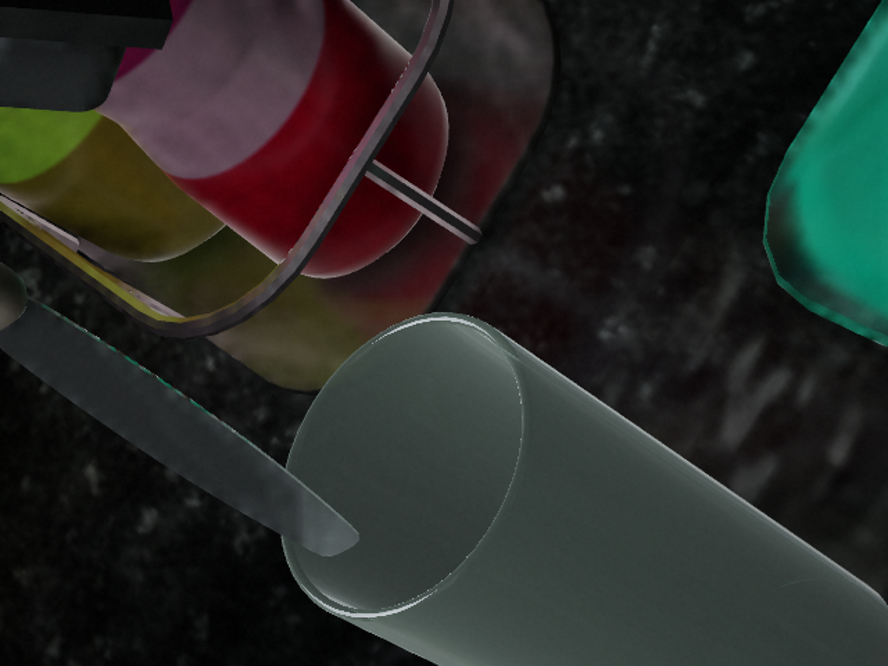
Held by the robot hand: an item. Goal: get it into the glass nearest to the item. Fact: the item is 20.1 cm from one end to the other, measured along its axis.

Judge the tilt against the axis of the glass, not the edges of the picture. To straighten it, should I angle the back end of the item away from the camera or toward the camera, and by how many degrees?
Away from the camera, 9 degrees

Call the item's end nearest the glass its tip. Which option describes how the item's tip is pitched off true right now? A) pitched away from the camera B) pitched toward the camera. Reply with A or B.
A

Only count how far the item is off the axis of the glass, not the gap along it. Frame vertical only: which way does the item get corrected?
Toward the top

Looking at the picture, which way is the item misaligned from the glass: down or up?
Down
